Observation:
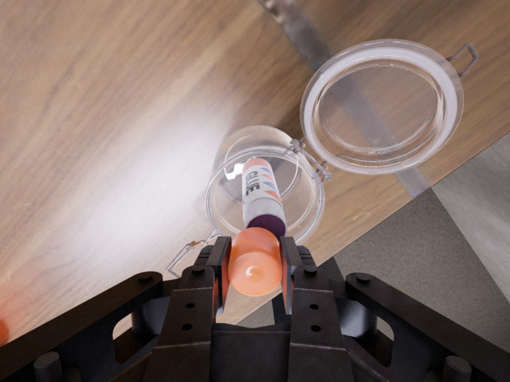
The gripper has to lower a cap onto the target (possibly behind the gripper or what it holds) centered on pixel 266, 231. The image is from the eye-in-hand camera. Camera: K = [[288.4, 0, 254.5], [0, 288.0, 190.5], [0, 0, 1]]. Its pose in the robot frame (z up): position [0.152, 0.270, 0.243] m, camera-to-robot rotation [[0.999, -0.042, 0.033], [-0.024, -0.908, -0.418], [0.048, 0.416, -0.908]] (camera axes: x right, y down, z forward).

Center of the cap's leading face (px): (255, 249)

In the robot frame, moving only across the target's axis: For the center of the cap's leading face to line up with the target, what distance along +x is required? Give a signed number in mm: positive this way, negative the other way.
6.6

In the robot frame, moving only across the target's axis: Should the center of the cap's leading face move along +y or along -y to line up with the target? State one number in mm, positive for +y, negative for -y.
6.5

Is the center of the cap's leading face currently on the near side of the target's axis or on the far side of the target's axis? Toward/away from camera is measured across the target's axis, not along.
Far side

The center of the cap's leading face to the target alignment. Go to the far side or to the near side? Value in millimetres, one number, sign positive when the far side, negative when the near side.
-6.0
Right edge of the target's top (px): (287, 229)
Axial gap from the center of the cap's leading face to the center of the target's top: 7.1 mm

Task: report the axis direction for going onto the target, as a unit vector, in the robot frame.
[0.00, 0.00, -1.00]

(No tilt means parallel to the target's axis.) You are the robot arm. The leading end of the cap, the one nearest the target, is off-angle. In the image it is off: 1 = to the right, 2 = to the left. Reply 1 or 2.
1

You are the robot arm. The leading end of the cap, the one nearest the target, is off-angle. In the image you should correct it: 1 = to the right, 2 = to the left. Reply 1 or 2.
2
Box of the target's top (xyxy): [244, 212, 287, 249]

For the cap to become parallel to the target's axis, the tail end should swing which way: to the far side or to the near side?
Far side

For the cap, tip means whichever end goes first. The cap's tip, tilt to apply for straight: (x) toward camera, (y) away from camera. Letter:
x
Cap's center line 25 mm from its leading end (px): (254, 274)
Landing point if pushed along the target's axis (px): (255, 241)

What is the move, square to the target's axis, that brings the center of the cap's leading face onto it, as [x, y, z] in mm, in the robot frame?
[6.6, 6.5, 0.0]
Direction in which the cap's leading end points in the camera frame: [0.01, -0.30, 0.96]
